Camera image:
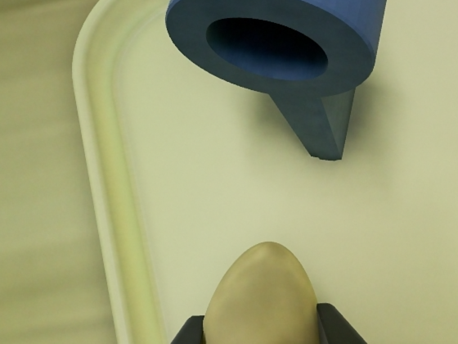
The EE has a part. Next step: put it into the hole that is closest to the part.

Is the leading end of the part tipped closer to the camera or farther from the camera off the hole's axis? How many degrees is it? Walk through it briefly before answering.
Leading end at (271, 242)
10 mm back along its center line: (267, 294)
If it were straight, that would be at (259, 294)
The difference has a component of 0.5 px closer to the camera
At about 0.52 px/mm, that's 0.5 / 0.52 = 1.0 mm
Its tail end leans asin(1.0 / 10) = 6° that way, so its leading end points farther from the camera
Final answer: Farther, 6°

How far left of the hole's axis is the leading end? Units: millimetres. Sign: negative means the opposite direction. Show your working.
Leading end at (271, 242), hole at (267, 51)
Gap along the axis ≈ 34.4 mm
Pushed straight in, it lands at (306, 83)
Its miss has a component of 46.1 px right
Scale that way ≈ 4.93 px/mm
Offset = 46.1 / 4.93 = 9.4 mm
Final answer: -9.4

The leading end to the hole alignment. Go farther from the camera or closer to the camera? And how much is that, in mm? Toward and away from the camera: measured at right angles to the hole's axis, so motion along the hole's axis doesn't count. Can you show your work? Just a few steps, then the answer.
Leading end at (271, 242), hole at (267, 51)
Gap along the axis ≈ 34.4 mm
Pushed straight in, it lands at (306, 83)
Its miss has a component of 22.8 px farther from the camera
Scale that way ≈ 2.21 px/mm
Offset = 22.8 / 2.21 = 10.3 mm
Final answer: Closer, 10.3 mm

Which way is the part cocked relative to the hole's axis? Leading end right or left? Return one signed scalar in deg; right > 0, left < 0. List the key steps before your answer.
Leading end at (271, 242)
10 mm back along its center line: (267, 294)
If it were straight, that would be at (259, 294)
The difference has a component of 7.3 px right
At about 5.36 px/mm, that's 7.3 / 5.36 = 1.4 mm
Its tail end leans asin(1.4 / 10) = 8° that way, so its leading end points left
Final answer: -8

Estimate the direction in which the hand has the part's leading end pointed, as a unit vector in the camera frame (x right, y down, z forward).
[0.10, -0.91, 0.40]

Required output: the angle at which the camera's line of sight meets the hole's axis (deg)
63°

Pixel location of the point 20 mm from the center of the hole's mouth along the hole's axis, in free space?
(243, 145)

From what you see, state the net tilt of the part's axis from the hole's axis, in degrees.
9°
